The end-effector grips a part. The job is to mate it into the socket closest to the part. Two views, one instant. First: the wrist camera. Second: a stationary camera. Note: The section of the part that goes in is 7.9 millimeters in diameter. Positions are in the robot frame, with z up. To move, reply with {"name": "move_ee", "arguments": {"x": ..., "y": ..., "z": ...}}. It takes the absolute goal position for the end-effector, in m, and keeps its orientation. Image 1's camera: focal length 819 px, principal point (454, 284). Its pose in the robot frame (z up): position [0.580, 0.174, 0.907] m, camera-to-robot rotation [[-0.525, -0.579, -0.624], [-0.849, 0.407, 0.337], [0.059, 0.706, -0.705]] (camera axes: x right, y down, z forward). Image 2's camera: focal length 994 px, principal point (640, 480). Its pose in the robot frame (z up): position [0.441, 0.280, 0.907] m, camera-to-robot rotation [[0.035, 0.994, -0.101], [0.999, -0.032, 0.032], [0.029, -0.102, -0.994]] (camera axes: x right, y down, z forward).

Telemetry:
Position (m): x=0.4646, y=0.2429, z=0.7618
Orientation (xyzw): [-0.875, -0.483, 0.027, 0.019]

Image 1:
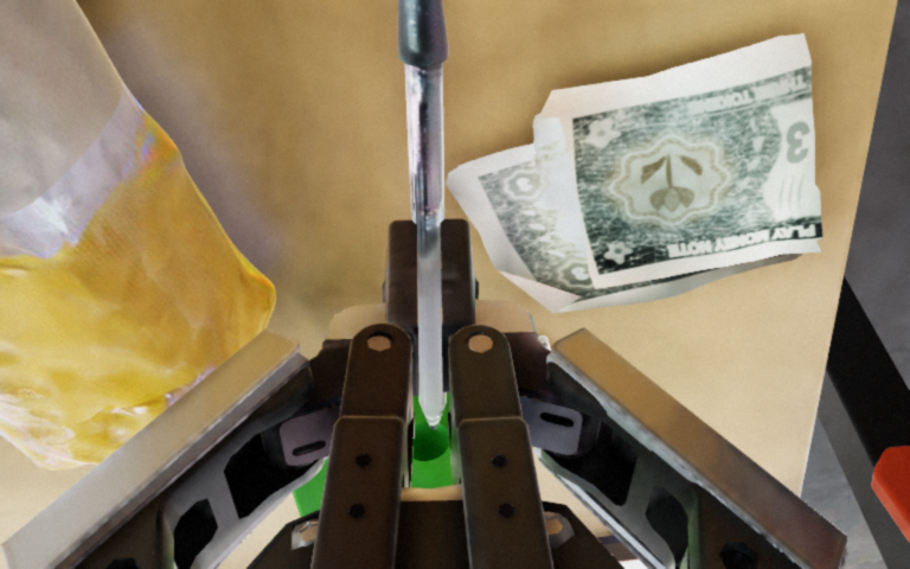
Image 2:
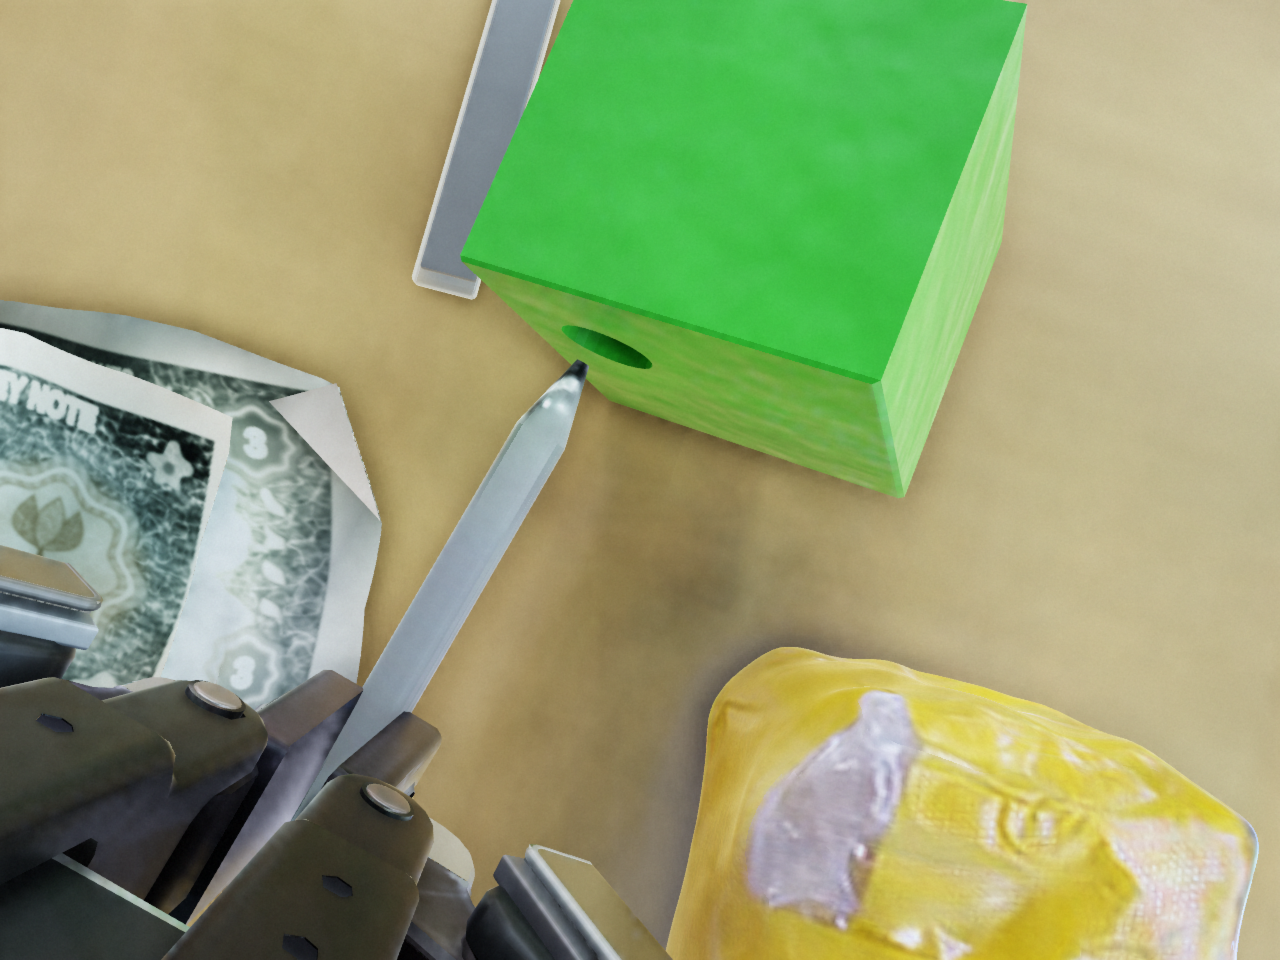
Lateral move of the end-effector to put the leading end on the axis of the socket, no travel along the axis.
{"name": "move_ee", "arguments": {"x": 0.4657, "y": 0.2452, "z": 0.7644}}
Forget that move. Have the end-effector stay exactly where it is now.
{"name": "move_ee", "arguments": {"x": 0.4646, "y": 0.2429, "z": 0.7618}}
